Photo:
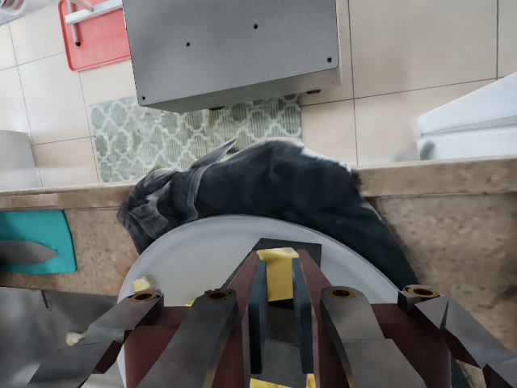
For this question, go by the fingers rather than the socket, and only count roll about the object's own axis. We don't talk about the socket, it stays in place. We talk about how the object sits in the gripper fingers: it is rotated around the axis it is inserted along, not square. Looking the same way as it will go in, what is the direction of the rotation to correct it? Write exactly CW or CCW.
CW
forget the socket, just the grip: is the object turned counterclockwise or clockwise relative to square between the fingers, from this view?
counterclockwise
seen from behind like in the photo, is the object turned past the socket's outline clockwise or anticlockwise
anticlockwise
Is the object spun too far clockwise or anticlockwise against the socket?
anticlockwise
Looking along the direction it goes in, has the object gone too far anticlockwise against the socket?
Yes
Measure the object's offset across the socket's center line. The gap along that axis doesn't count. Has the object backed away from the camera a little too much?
No
